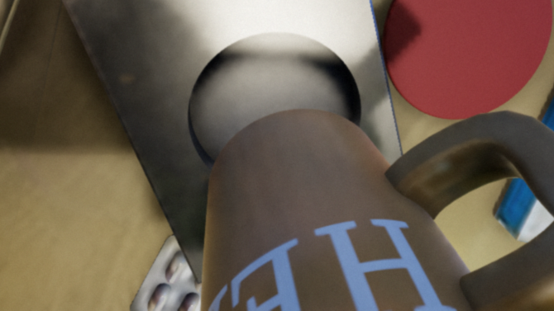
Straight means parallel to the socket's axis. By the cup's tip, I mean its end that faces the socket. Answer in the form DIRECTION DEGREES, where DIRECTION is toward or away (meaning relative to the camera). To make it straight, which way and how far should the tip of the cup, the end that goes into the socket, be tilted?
away 10
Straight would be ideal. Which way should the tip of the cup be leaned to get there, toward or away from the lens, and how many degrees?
Away from the lens, 10°
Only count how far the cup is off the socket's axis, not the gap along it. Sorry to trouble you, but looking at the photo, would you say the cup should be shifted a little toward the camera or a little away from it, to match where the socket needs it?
toward
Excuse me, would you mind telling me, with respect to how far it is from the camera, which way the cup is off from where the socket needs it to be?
Too far from the camera
